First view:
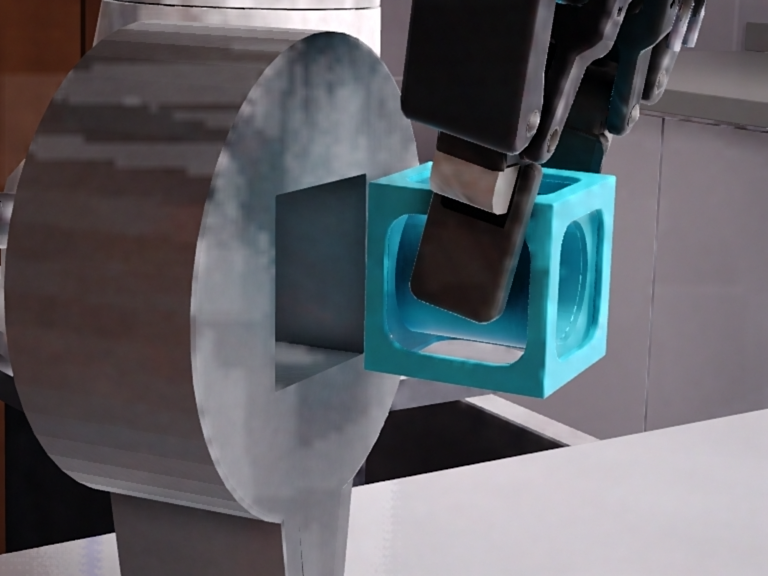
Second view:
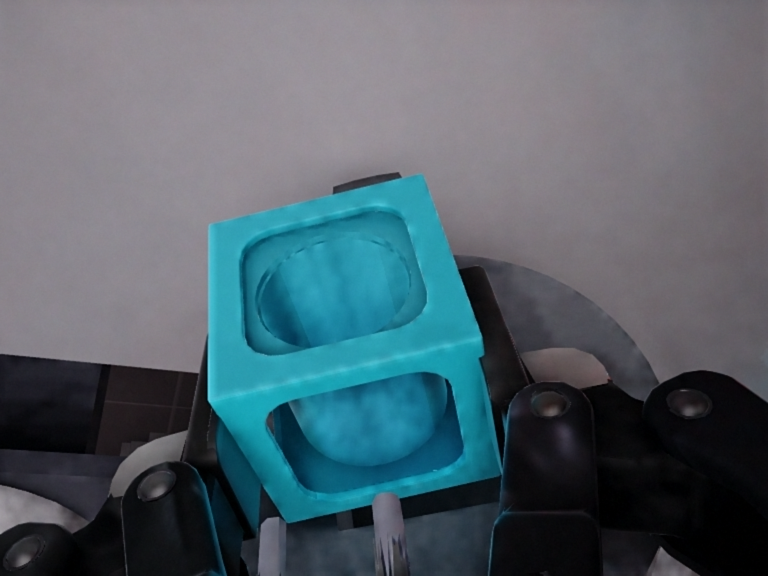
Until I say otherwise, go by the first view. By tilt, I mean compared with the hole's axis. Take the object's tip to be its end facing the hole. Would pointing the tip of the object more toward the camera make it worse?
Yes

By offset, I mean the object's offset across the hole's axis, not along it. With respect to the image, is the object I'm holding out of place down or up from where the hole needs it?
up

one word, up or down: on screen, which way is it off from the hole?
up

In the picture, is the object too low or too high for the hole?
It's too high in the picture.

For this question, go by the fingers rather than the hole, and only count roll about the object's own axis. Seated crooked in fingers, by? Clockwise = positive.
-2.3°

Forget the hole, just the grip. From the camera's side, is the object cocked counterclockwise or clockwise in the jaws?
counterclockwise

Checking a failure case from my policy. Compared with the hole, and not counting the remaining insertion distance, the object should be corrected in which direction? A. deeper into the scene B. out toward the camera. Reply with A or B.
B
